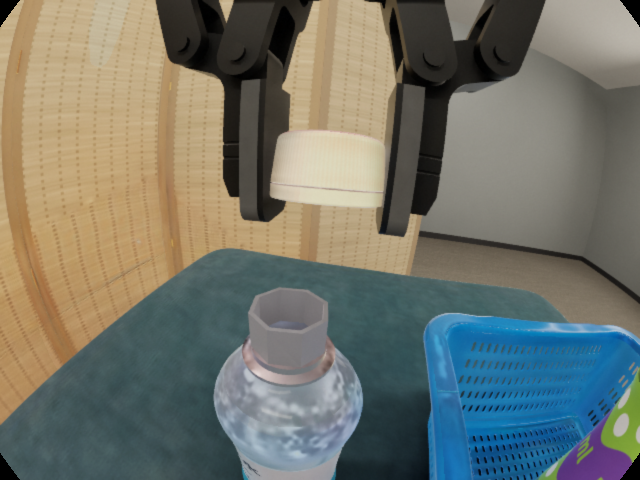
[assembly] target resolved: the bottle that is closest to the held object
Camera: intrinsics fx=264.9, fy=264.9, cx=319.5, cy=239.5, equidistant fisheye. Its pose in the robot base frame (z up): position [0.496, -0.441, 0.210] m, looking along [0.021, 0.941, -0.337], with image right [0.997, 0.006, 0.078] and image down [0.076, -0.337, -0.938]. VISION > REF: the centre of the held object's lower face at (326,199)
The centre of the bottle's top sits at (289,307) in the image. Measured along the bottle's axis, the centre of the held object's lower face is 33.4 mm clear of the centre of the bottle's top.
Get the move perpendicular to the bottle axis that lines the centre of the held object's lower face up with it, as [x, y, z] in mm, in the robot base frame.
[-8.5, -3.9, 0.0]
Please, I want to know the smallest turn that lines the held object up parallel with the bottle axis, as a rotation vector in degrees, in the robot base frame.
[6, 0, 0]
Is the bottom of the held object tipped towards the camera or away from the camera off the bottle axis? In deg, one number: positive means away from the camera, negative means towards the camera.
-6
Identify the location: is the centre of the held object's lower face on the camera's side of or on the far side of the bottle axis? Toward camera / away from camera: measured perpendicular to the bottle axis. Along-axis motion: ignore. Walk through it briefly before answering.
Bottom at (326,199), bottle at (289,307)
Gap along the axis ≈ 33.4 mm
Pushed straight on, it lands at (317,303)
Its miss has a component of 6.4 px away from the camera
Scale that way ≈ 1.76 px/mm
Offset = 6.4 / 1.76 = 3.6 mm
Answer: far side
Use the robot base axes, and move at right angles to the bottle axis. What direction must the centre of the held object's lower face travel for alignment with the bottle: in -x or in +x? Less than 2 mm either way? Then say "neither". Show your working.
Move right ≈ -8.6 mm, along [1.00, 0.03, 0.00]
Move away from the camera ≈ -3.6 mm, along [-0.03, 1.00, 0.00]
x: -8.6 × 1.0 + -3.6 × -0.03 = -8.5 mm
Answer: -x
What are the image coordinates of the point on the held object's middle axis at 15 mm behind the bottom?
(331,145)
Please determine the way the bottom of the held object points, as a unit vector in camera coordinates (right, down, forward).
[-0.08, 0.97, 0.24]
